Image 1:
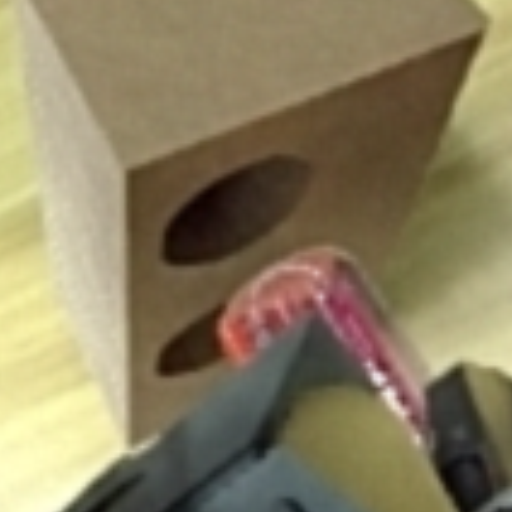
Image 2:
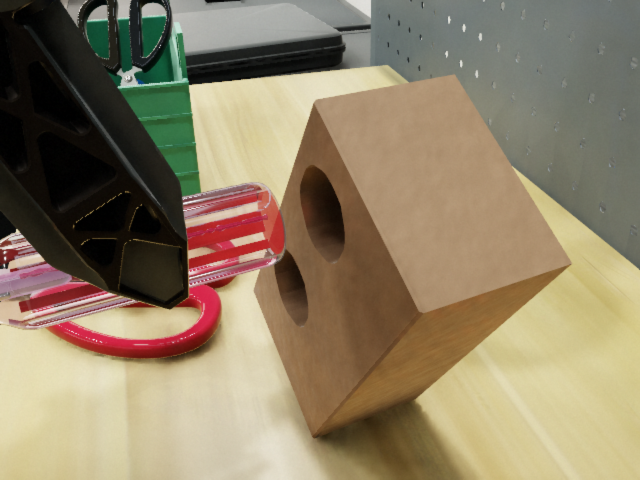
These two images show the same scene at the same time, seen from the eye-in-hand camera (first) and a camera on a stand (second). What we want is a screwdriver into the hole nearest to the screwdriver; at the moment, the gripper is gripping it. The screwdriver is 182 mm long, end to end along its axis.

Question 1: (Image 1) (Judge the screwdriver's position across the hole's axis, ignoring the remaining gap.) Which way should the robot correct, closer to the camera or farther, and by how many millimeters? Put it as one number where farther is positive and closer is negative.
+2 mm
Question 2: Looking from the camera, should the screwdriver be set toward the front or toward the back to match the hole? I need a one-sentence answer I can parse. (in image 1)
It should be set toward the back.
